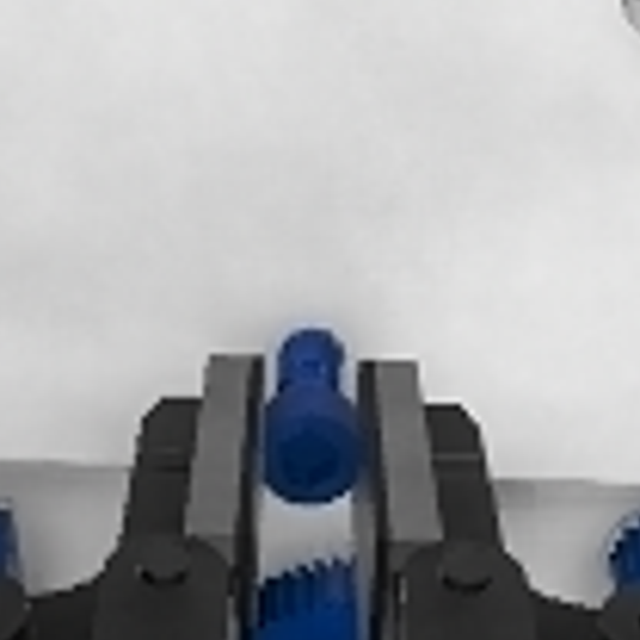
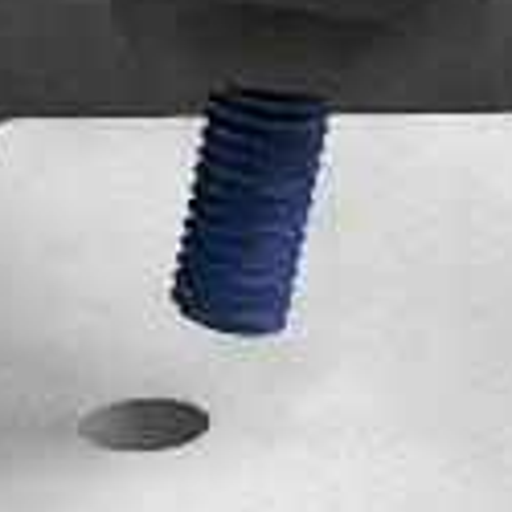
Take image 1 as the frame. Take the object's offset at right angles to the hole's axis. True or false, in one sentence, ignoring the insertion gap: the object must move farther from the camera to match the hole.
True, it must move farther from the camera.

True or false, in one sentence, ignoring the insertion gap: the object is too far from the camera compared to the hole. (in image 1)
False, it is not too far from the camera.

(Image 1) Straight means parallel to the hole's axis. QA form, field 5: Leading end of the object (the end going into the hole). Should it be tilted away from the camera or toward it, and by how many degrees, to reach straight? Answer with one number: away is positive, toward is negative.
-13°

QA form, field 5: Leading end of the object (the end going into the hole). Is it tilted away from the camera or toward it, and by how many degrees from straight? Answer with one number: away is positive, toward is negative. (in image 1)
13°
